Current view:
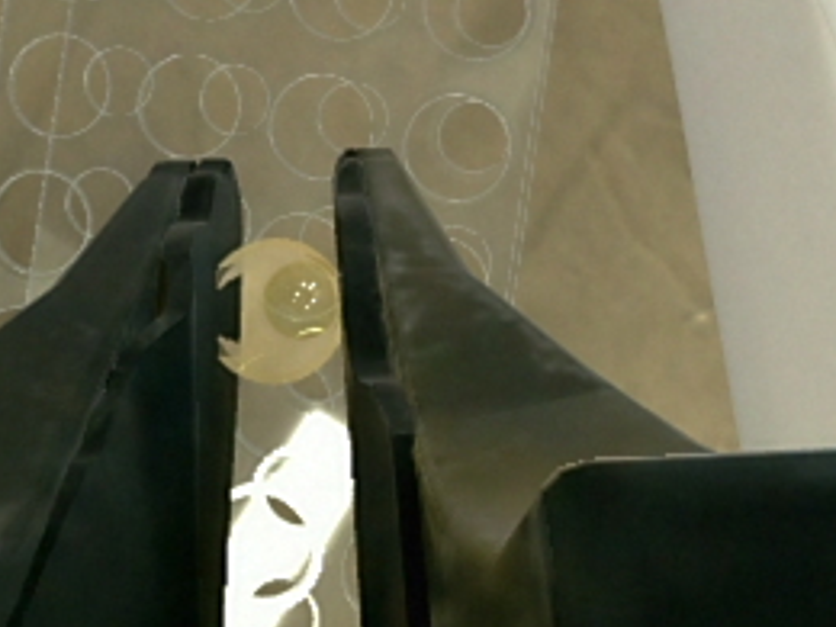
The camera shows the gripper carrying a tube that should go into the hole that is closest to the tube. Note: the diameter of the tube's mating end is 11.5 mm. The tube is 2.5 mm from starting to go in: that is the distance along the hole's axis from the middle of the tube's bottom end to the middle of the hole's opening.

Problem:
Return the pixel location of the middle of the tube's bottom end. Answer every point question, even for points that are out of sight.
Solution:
(302, 299)
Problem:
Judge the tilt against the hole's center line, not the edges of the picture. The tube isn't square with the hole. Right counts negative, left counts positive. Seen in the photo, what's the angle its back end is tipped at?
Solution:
-9.1°
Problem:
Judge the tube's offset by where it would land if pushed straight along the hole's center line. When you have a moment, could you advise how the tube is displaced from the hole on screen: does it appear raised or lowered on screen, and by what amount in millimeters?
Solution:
Lowered, 3.8 mm
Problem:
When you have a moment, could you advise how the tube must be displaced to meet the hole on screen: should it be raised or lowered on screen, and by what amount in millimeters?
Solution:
Raised, 3.8 mm
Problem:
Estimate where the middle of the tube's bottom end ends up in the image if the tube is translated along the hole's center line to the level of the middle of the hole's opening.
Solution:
(306, 296)
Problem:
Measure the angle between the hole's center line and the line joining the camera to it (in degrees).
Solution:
13.5
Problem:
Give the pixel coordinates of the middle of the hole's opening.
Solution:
(300, 266)
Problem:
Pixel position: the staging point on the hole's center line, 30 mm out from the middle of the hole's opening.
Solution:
(249, 303)
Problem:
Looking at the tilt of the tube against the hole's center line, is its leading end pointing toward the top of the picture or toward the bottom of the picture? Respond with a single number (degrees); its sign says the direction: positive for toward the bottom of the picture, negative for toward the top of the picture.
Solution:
8.2
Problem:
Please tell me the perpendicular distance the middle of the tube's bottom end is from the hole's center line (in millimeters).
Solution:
3.9
